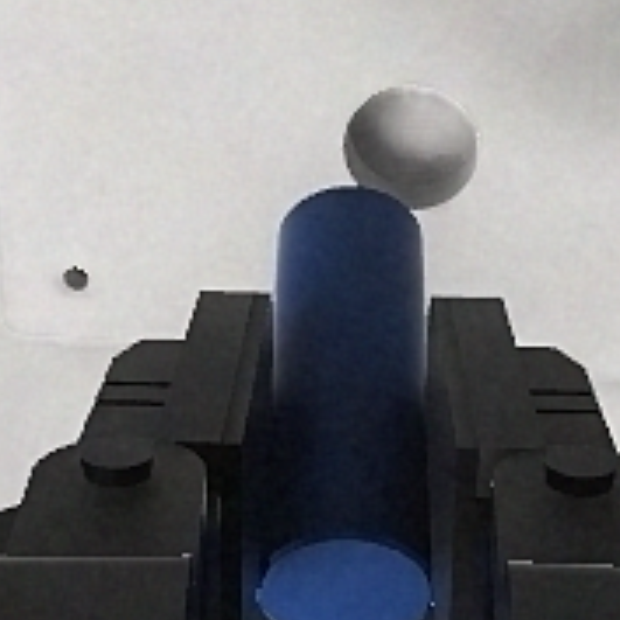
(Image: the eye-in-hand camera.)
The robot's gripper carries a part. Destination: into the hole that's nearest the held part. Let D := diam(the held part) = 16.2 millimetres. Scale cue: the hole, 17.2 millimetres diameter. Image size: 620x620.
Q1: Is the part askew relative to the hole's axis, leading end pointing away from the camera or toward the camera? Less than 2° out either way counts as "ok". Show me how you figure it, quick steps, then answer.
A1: If it were straight, the part would be seen about 28° from end-on
It's seen about 40° from end-on
Its back end leans 40 - 28 = 12° away from the camera, so its leading end points toward the camera
So: toward

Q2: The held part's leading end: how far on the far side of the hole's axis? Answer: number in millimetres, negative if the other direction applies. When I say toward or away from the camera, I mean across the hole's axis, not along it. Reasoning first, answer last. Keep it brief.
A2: Leading end at (350, 240), hole at (411, 149)
Gap along the axis ≈ 29.5 mm
Pushed straight in, it lands at (369, 134)
Its miss has a component of 7.9 px toward the camera
Scale that way ≈ 7.14 px/mm
Offset = 7.9 / 7.14 = 1.1 mm
So: -1.1
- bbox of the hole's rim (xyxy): [344, 86, 478, 209]
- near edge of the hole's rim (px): (421, 87)
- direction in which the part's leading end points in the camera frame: [-0.01, -0.65, 0.76]
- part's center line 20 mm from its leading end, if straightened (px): (333, 330)
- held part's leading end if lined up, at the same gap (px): (397, 256)
